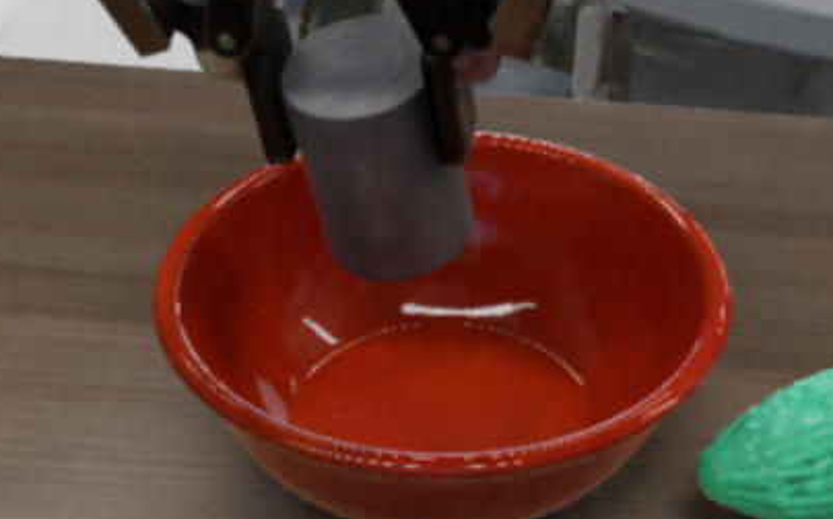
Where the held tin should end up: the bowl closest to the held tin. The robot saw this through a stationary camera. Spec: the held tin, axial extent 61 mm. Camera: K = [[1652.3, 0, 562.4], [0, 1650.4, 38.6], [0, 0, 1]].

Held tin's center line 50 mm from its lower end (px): (367, 94)
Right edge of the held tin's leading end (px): (475, 219)
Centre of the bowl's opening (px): (446, 271)
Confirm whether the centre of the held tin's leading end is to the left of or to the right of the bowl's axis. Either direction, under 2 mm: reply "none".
Left
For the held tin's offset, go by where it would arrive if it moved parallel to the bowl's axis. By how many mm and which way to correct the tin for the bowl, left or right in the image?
13.1 mm right
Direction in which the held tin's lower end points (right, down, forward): [0.12, 0.78, 0.61]
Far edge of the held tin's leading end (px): (399, 177)
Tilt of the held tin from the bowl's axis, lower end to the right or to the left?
Right
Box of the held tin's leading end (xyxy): [327, 177, 473, 284]
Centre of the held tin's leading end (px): (400, 228)
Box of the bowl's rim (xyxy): [174, 136, 711, 451]
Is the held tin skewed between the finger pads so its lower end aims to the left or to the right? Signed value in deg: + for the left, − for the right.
-1
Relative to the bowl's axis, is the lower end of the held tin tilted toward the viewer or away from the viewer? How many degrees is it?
Away, 10°
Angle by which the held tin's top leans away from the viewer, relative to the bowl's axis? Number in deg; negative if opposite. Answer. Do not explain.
-10
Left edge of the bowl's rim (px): (176, 270)
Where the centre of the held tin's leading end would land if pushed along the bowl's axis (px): (400, 249)
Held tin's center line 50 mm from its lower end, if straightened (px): (401, 74)
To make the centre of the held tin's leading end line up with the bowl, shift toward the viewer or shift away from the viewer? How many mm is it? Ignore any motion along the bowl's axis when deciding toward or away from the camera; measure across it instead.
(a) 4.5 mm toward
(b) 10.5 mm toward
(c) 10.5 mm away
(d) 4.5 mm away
b
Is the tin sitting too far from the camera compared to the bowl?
Yes
